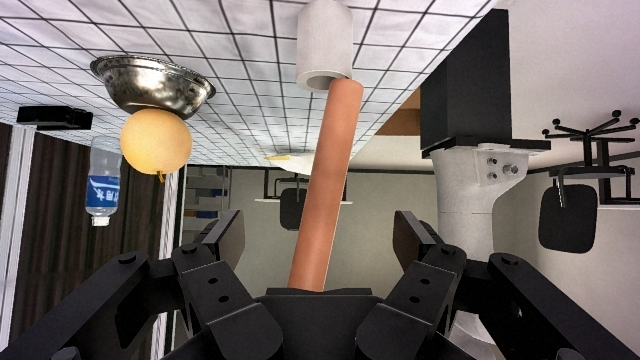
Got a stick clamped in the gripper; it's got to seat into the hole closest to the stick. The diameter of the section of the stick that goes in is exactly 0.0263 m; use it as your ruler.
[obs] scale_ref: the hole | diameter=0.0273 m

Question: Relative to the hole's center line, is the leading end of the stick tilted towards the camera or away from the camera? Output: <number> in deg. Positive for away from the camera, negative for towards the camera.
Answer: -0.6

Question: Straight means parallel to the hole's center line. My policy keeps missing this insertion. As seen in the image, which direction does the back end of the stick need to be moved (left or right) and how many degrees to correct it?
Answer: Right, 9.9 degrees

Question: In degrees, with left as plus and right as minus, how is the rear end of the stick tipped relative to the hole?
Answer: +9.9°

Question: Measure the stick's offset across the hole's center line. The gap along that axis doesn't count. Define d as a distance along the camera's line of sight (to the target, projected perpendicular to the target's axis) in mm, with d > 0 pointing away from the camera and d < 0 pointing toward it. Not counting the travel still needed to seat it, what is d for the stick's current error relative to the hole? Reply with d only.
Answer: -4.0

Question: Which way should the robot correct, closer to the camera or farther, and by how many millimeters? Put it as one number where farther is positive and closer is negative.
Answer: +4.0 mm
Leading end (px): [347, 84]
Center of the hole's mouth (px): [323, 83]
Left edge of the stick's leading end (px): [330, 81]
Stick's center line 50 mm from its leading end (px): [334, 148]
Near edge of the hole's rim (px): [323, 75]
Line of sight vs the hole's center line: 67.0°
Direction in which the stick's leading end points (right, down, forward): [0.20, -0.98, 0.07]
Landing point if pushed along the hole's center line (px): [347, 81]
